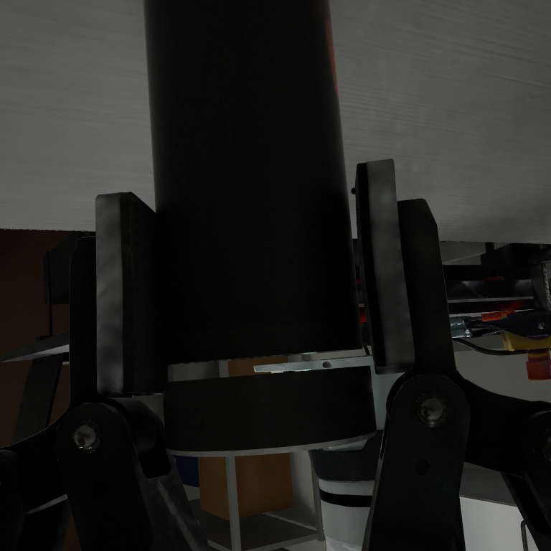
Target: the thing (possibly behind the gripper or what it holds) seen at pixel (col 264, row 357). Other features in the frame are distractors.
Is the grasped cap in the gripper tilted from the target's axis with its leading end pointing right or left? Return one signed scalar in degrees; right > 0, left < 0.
0.1
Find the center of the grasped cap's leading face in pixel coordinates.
[266, 374]
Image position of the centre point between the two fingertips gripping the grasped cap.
[248, 184]
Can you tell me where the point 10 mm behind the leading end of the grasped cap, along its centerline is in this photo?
[270, 426]
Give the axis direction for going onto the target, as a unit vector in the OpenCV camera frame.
[-0.08, -0.99, 0.13]
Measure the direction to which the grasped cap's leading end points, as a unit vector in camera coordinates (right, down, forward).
[-0.08, -0.99, 0.15]
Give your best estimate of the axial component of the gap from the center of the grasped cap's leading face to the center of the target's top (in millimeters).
3.3
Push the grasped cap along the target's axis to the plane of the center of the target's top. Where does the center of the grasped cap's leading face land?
[265, 356]
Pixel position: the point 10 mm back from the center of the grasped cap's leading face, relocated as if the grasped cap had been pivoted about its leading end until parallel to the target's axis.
[270, 426]
